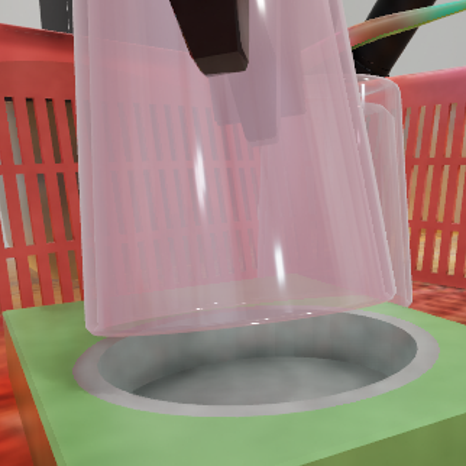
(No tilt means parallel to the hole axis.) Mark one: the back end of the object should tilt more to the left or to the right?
right

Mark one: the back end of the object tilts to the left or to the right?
left

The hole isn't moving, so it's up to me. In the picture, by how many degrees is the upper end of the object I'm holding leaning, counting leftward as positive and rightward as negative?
5°

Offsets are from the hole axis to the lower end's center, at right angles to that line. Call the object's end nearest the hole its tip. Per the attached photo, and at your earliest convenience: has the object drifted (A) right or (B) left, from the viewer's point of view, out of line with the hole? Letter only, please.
B

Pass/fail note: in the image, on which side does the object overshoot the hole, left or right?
Left

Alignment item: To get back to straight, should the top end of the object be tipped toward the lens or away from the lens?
The top end should be tipped 11° toward the lens.

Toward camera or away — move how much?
2.7 mm away from the camera.

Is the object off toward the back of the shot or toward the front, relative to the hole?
Toward the front
